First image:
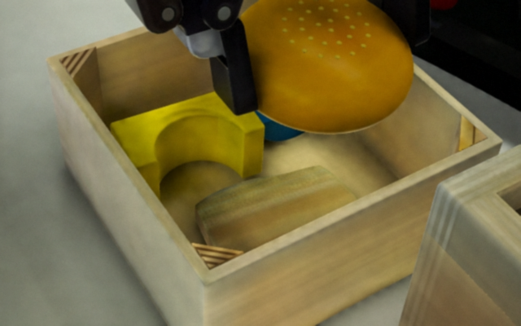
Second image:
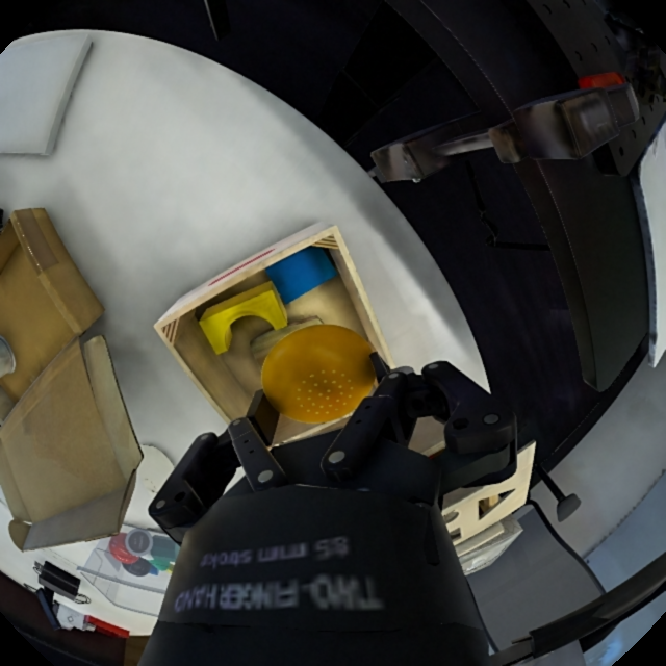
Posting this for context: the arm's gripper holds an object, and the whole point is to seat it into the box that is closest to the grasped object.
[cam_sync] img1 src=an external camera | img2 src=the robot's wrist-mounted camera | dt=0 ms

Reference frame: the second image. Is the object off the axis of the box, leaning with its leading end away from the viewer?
No

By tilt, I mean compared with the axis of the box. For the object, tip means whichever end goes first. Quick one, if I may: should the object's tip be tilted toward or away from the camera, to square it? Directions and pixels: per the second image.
Away

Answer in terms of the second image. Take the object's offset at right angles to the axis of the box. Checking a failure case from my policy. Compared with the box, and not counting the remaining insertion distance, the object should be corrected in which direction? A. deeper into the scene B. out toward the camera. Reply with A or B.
B

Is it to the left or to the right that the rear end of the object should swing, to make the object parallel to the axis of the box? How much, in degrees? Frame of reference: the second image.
Left, 2°

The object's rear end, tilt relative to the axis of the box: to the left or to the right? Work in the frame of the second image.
Right

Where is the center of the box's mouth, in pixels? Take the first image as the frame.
(266, 97)

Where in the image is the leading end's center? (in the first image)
(318, 67)

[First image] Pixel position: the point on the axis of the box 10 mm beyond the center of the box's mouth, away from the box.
(268, 78)

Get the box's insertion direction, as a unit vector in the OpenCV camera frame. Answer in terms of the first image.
[-0.04, 0.70, 0.72]

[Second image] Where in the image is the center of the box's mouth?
(287, 362)

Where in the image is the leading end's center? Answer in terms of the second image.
(318, 372)

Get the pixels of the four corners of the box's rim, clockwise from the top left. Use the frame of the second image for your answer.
(160, 328), (332, 233), (398, 387), (257, 452)

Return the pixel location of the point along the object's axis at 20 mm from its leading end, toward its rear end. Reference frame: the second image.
(325, 393)

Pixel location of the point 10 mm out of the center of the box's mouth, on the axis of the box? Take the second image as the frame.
(287, 369)

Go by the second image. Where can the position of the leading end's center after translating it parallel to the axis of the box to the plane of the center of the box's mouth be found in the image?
(315, 361)

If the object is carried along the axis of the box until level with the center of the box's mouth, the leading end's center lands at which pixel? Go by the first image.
(314, 97)

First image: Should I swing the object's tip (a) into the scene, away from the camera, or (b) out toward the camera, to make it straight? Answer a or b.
b

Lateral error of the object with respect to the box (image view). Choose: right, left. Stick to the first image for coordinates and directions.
Right

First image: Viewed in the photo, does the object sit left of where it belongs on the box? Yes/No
No
